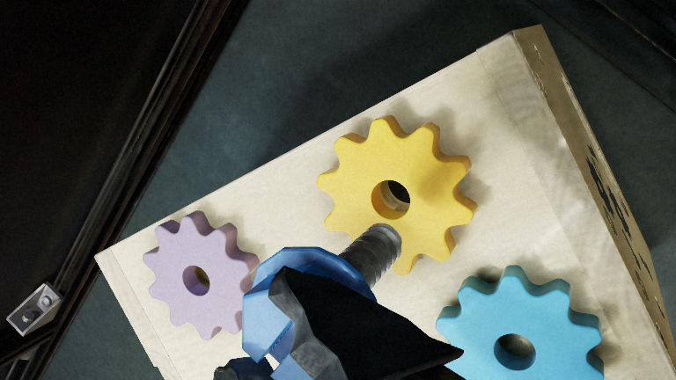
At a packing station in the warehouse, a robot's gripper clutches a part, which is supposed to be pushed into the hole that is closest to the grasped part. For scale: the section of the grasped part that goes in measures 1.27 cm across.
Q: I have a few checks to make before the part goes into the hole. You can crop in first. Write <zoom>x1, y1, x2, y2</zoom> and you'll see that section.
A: <zoom>280, 150, 450, 320</zoom>
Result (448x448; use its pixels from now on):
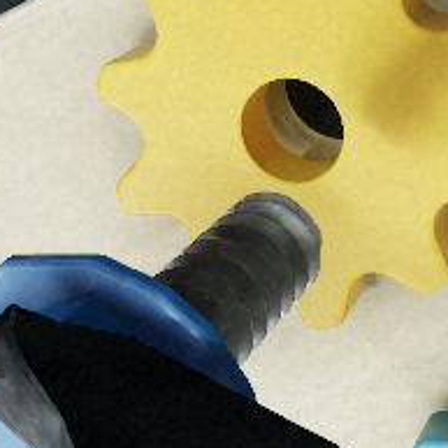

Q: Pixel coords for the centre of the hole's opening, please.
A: (291, 130)

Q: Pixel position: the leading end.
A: (277, 232)

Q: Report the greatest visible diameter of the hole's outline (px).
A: 108

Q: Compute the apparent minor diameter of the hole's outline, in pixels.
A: 97

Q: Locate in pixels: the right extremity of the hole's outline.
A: (343, 136)

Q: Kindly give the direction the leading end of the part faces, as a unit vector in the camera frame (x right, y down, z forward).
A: [0.43, -0.29, 0.86]

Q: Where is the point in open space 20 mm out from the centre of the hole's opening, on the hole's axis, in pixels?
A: (237, 179)

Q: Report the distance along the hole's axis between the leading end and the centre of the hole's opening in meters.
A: 0.018 m

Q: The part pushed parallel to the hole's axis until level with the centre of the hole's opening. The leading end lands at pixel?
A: (321, 184)

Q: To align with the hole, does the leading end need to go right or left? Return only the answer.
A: left

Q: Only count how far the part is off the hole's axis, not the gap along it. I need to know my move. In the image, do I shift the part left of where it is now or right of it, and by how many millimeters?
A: Left of it, 4 mm

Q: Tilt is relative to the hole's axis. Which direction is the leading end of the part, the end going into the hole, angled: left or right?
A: right

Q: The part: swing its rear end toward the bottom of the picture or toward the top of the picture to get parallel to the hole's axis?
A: up

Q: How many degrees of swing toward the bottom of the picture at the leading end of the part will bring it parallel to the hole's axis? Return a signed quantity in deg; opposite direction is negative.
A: +2

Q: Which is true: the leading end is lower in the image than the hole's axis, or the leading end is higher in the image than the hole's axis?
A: lower

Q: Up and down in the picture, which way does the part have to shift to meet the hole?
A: Up

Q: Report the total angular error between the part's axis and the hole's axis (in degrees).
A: 3
